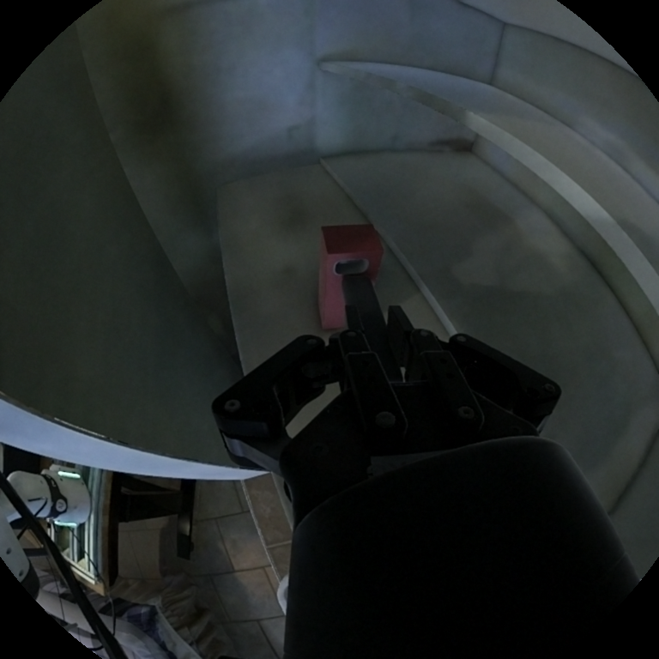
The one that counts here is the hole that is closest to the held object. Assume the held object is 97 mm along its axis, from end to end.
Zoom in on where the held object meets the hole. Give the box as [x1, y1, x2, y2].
[250, 200, 430, 380]
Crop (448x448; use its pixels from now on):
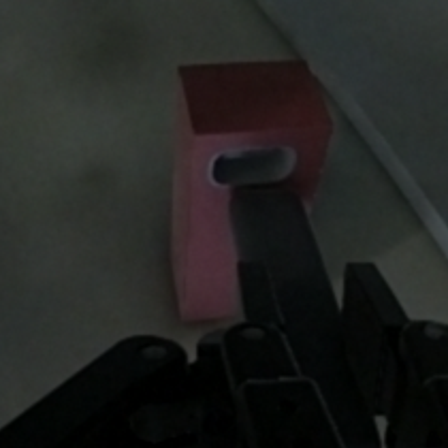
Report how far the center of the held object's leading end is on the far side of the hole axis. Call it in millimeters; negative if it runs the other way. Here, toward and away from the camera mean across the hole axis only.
14.1
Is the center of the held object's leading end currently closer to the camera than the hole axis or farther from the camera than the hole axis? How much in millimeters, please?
Farther, 14.1 mm
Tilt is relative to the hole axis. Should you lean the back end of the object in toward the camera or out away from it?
away
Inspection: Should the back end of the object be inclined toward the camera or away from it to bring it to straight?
The back end should be inclined 11° away from the camera.
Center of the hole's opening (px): (252, 166)
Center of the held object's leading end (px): (262, 200)
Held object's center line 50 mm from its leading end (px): (295, 320)
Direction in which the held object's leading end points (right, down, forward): [-0.11, -0.75, 0.65]
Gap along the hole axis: 2.6 mm
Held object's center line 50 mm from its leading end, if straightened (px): (300, 338)
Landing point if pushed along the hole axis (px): (260, 194)
